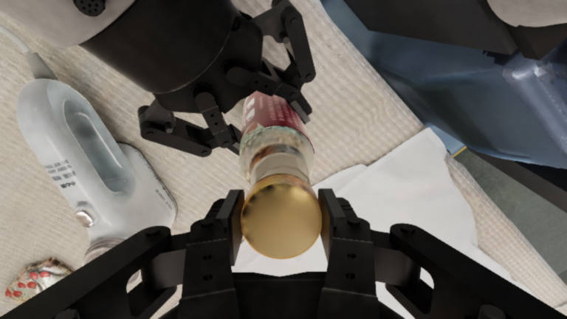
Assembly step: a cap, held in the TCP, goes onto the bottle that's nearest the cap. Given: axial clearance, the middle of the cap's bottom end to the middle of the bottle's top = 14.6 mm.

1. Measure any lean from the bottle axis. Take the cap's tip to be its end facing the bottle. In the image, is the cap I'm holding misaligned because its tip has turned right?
Yes
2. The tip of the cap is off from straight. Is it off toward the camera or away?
away
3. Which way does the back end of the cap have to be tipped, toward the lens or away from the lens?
Away from the lens
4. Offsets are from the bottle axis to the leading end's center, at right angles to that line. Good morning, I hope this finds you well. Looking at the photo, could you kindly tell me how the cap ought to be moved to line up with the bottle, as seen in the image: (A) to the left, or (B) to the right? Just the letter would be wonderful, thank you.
B
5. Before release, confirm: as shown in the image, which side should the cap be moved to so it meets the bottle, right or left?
Right
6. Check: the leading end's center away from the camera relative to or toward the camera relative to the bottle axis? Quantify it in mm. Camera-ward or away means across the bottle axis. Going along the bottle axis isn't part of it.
away, 1.7 mm
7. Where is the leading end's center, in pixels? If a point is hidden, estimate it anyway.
[281, 208]
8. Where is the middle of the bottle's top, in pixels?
[282, 191]
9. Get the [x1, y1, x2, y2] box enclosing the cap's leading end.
[244, 173, 318, 242]
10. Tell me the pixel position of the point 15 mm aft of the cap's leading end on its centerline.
[281, 220]
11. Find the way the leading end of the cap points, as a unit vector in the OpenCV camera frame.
[0.00, -0.22, 0.98]
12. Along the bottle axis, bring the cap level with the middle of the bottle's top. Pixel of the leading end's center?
[279, 194]
